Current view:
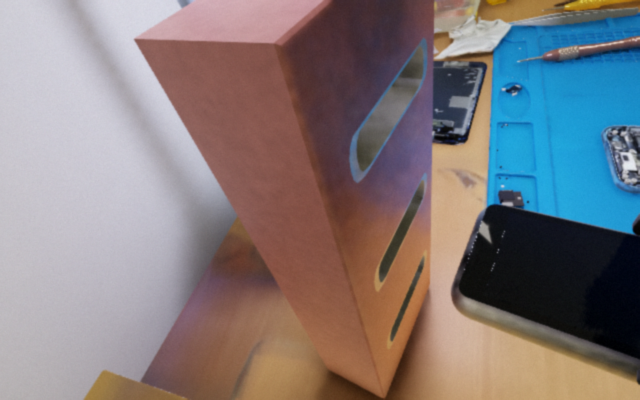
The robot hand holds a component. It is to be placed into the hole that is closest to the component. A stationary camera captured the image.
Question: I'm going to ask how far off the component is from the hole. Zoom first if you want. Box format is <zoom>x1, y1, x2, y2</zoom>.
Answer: <zoom>260, 20, 640, 400</zoom>
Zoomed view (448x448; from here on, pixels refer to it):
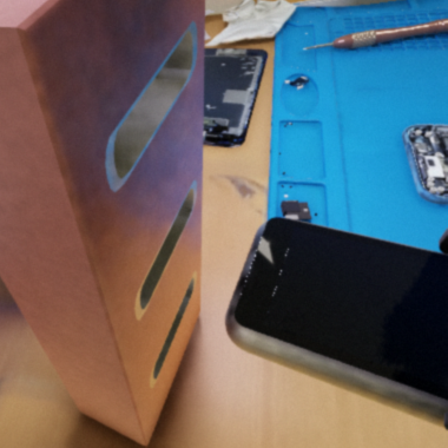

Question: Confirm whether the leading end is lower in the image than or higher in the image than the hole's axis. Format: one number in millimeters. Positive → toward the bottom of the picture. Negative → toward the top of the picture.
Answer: 1.9

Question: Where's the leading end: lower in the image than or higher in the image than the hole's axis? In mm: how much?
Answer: 1.9 mm lower

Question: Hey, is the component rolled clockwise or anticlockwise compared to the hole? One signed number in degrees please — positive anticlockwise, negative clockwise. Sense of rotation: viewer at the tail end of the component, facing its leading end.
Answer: -0.2
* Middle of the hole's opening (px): [169, 245]
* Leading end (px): [241, 272]
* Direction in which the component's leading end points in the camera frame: [-0.84, -0.24, 0.49]

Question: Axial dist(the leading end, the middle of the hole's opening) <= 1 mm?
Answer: No
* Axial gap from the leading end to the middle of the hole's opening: 22.6 mm
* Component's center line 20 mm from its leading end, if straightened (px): [317, 294]
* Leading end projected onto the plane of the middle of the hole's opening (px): [168, 251]
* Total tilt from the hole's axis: 0.8 degrees
